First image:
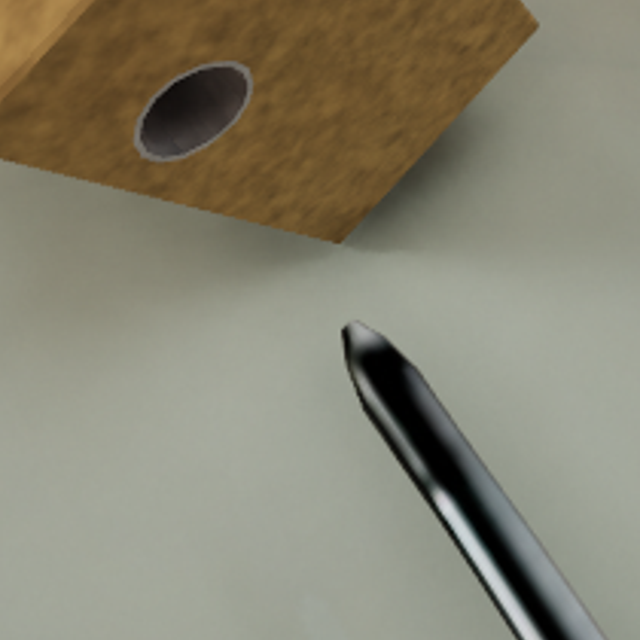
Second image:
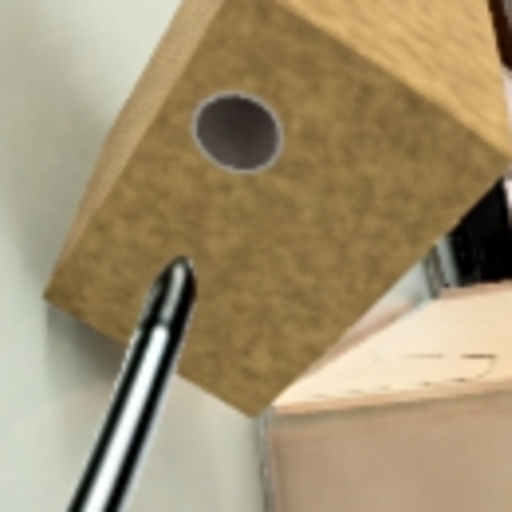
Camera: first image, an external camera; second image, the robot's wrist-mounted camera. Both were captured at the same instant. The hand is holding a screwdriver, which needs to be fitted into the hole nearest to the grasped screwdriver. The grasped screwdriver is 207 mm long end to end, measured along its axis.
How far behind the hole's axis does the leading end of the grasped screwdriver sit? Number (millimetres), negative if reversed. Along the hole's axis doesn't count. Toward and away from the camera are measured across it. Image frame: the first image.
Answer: 3.1
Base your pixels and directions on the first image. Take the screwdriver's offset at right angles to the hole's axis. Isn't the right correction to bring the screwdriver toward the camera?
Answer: Yes
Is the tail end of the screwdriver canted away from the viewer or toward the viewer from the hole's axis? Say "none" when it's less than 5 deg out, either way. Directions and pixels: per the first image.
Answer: none
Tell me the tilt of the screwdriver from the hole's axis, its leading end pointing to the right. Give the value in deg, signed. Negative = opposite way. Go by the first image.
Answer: 5
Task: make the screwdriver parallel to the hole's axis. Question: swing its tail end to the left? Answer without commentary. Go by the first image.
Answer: no
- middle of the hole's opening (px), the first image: (196, 111)
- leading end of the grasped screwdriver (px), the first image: (348, 325)
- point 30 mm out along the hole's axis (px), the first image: (404, 372)
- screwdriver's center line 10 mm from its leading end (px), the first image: (418, 434)
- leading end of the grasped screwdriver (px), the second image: (183, 261)
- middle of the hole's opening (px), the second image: (238, 133)
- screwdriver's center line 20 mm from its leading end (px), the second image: (141, 381)
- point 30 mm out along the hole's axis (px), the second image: (200, 297)
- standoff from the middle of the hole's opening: 23.4 mm
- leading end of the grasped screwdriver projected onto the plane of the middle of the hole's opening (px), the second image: (214, 139)
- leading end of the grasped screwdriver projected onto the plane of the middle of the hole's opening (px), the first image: (198, 133)
